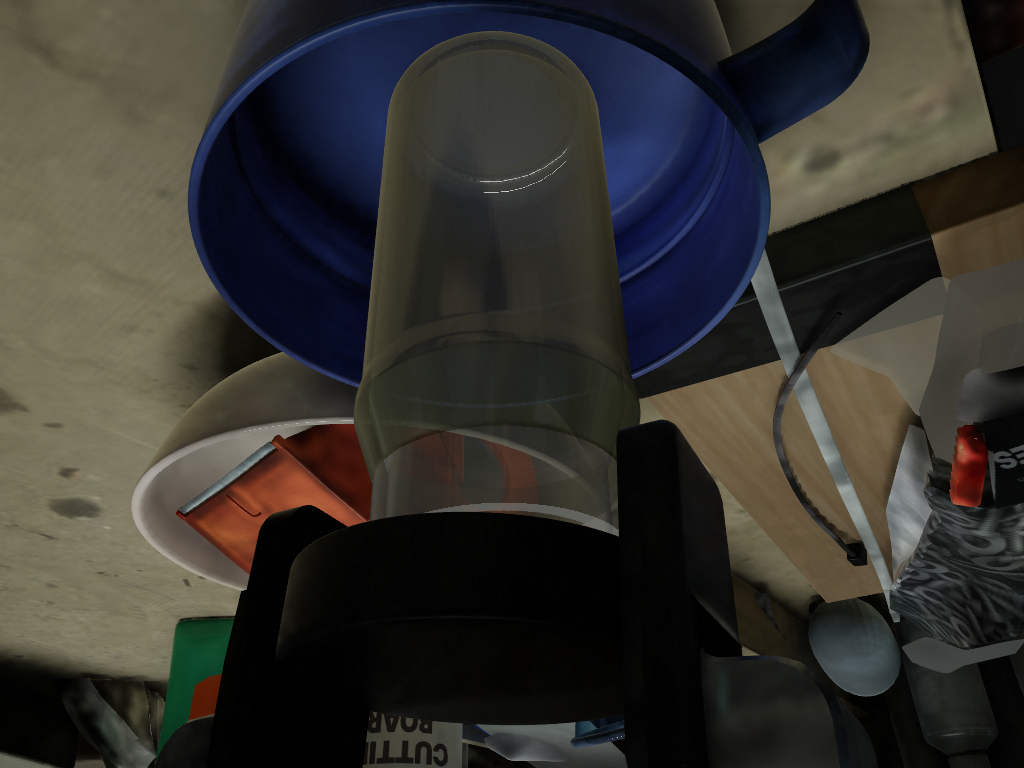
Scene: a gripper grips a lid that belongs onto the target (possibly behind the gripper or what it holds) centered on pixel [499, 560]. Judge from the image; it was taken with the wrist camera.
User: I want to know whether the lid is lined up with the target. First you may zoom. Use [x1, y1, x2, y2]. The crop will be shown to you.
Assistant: [210, 170, 780, 740]
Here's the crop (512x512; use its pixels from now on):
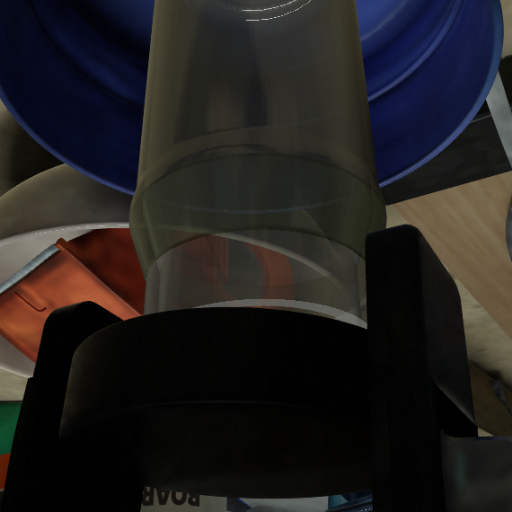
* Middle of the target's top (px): x=259, y=350
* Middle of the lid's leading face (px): x=247, y=379
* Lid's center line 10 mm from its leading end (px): x=243, y=450
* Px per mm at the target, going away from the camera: 2.2
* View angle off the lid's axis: 70°
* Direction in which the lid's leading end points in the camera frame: [0.03, -0.83, 0.55]
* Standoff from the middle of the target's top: 10.9 mm
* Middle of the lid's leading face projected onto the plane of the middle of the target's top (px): x=247, y=310
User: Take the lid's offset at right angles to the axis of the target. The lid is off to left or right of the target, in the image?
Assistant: Left
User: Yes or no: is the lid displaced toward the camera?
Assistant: Yes
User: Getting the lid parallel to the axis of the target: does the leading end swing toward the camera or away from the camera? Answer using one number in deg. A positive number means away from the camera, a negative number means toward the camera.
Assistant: 0
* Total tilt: 3°
